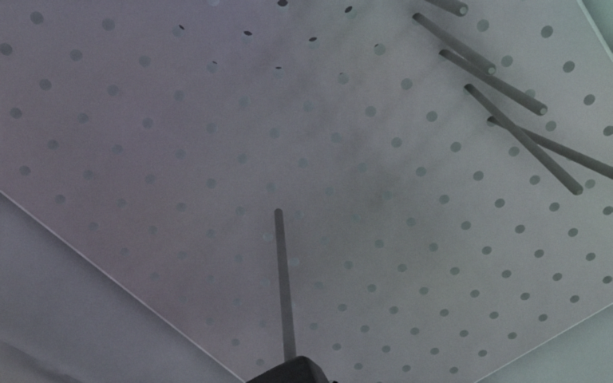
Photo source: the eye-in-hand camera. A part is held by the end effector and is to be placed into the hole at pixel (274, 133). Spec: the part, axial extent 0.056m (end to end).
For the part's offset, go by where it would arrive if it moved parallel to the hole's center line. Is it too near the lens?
No

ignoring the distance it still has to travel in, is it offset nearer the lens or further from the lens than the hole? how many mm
further from the lens, 8.6 mm

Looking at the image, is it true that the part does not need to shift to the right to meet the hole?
Yes

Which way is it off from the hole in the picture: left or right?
Right

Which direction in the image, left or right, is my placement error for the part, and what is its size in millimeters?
Right, 0.8 mm

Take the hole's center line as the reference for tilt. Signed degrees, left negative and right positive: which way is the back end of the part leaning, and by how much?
+2.2°
